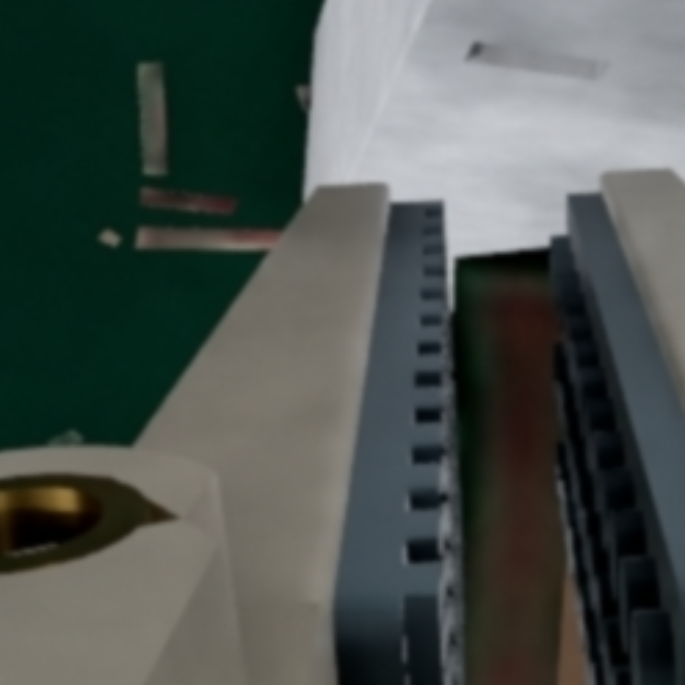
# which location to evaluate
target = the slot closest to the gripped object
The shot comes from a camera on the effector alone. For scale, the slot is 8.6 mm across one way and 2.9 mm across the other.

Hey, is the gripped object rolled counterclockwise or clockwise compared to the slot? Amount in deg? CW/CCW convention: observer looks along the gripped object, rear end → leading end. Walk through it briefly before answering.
Across its leading end, its midline runs from (455, 238) to (585, 245)
Matched to the slot, that would run from (456, 235) to (583, 248)
So it's rolled about 12° counterclockwise
Final answer: Counterclockwise, 12°
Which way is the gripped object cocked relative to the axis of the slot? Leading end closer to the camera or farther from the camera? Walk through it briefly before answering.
If it were straight, the gripped object would be seen about 72° from end-on
It's seen about 77° from end-on
Its rear end leans 77 - 72 = 5° farther from the camera, so its leading end points closer to the camera
Final answer: Closer
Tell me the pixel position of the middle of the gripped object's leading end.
(520, 241)
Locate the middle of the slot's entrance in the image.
(537, 61)
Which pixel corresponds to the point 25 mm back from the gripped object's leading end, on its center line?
(498, 657)
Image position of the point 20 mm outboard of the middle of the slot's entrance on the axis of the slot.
(520, 382)
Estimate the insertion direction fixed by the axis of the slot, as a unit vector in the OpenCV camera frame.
[0.06, -0.99, 0.13]
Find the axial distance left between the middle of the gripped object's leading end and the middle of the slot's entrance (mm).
11.4 mm
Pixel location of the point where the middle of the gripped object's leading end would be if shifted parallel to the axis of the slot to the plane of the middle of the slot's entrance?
(530, 61)
